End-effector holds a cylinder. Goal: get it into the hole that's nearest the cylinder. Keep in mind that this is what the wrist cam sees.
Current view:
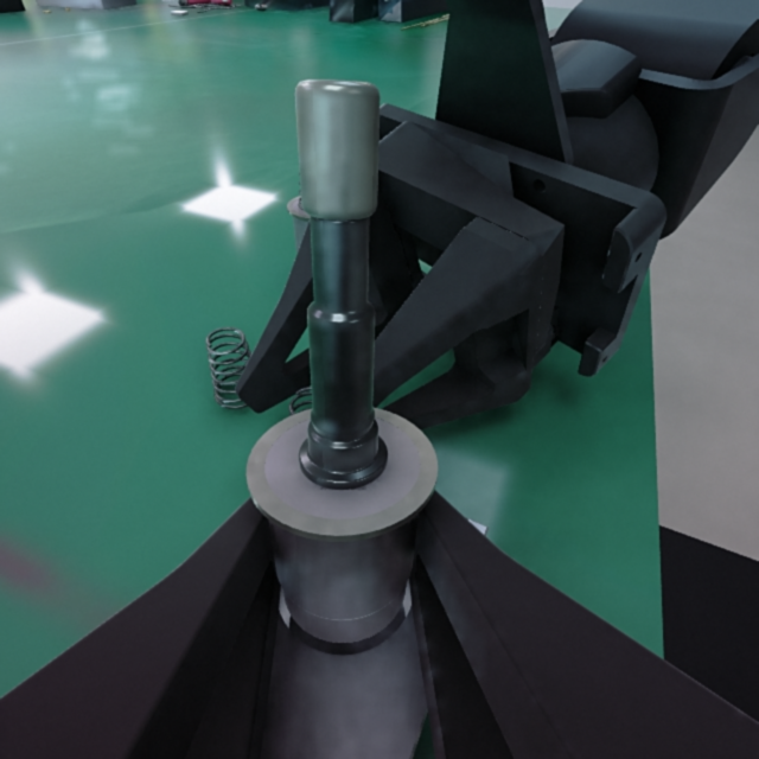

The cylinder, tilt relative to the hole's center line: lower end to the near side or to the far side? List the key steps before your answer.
If it were straight, the cylinder would be seen about 21° from end-on
It's seen about 34° from end-on
Its top leans 34 - 21 = 13° to the far side, so its lower end points to the near side
Answer: near side

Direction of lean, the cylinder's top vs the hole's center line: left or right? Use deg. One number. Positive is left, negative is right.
-1

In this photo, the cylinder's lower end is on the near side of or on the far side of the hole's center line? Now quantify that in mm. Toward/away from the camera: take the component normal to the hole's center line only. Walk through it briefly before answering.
Lower end at [345, 581], hole at [346, 575]
Gap along the axis ≈ 3.3 mm
Pushed straight in, it lands at [345, 587]
Its miss has a component of 11.8 px to the near side
Scale that way ≈ 4.91 px/mm
Offset = 11.8 / 4.91 = 2.4 mm
Answer: near side, 2.4 mm

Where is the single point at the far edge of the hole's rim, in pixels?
[343, 512]

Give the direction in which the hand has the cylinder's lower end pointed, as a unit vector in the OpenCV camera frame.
[-0.03, 0.85, 0.52]

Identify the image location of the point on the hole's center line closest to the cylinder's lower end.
[345, 569]

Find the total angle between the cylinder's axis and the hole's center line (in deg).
13°
